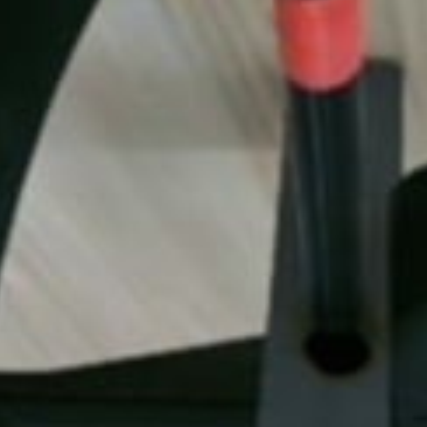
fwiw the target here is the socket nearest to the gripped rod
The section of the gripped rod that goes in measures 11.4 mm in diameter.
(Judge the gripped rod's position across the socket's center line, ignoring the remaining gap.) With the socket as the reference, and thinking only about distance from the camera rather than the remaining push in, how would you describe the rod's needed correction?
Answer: Closer to the camera
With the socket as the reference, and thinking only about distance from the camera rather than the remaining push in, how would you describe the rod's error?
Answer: Further from the camera than the target
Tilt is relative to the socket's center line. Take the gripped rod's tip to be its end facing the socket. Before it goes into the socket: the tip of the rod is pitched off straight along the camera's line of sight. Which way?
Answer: Toward the lens
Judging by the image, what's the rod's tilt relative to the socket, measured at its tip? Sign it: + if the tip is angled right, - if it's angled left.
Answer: 4.8°
